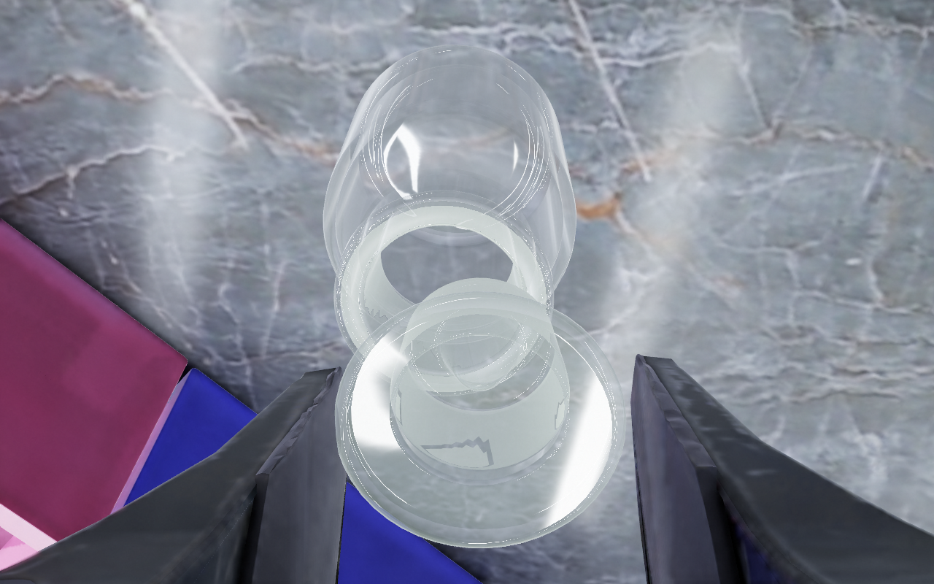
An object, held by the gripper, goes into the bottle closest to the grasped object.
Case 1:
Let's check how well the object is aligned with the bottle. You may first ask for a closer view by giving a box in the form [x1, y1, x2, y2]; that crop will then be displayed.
[260, 0, 730, 470]
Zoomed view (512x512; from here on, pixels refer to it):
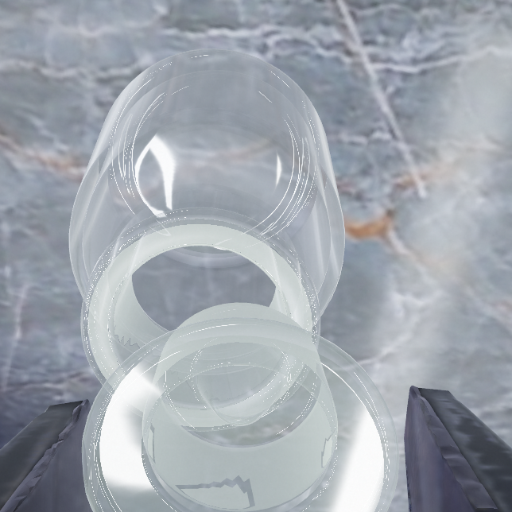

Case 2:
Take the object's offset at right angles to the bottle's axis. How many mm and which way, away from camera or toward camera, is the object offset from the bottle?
3 mm away from the camera.

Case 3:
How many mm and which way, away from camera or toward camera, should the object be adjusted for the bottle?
3 mm toward the camera.

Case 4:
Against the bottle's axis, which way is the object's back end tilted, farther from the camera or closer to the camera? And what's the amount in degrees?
Farther, 0.4 deg

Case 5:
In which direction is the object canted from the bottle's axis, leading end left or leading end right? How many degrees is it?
Left, 0.4 deg

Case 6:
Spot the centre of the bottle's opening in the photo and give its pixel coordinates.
(200, 328)

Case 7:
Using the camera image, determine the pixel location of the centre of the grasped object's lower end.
(239, 377)

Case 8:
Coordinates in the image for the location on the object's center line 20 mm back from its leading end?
(239, 455)

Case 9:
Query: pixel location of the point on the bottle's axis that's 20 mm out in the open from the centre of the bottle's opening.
(195, 396)

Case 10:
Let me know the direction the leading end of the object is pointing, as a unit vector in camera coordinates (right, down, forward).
[0.01, -0.43, 0.91]

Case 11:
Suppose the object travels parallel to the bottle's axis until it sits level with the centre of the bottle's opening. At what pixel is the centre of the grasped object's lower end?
(239, 350)

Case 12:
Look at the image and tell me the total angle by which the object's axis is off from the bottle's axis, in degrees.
0.5 deg
